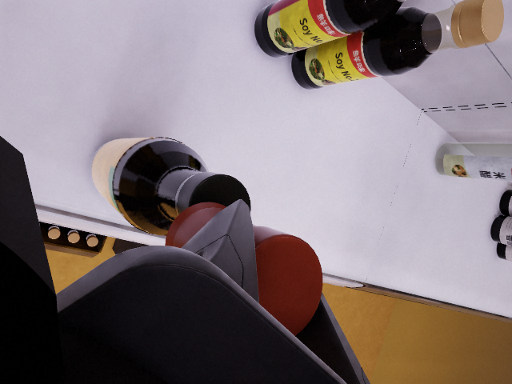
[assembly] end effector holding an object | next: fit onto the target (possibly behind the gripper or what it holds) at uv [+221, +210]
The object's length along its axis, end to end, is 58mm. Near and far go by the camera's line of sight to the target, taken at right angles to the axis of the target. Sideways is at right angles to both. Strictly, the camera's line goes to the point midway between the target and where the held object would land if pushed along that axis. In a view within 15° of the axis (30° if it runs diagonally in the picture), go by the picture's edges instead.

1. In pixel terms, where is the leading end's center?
[208, 245]
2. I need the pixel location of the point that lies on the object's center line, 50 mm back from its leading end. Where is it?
[268, 284]
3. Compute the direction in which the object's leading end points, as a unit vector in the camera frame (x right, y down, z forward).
[-0.50, -0.10, 0.86]
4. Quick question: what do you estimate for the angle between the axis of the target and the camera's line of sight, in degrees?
28 degrees
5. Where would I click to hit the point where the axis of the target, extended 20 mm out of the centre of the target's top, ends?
[242, 219]
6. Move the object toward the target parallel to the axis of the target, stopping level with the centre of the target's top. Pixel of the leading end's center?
[200, 240]
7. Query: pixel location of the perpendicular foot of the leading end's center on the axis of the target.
[229, 213]
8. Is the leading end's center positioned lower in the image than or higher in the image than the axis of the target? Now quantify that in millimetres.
Lower, 16.8 mm
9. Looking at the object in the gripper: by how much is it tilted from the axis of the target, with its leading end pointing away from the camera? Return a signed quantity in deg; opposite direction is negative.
+3
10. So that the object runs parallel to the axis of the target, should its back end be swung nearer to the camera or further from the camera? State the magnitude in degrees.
Further, 3 degrees
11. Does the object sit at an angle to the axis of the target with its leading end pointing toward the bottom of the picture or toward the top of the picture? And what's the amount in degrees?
Down, 1 degree
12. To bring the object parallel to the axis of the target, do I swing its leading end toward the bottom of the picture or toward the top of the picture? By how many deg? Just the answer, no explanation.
Up, 1 degree
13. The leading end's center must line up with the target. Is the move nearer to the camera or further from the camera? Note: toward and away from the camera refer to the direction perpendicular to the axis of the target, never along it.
Further
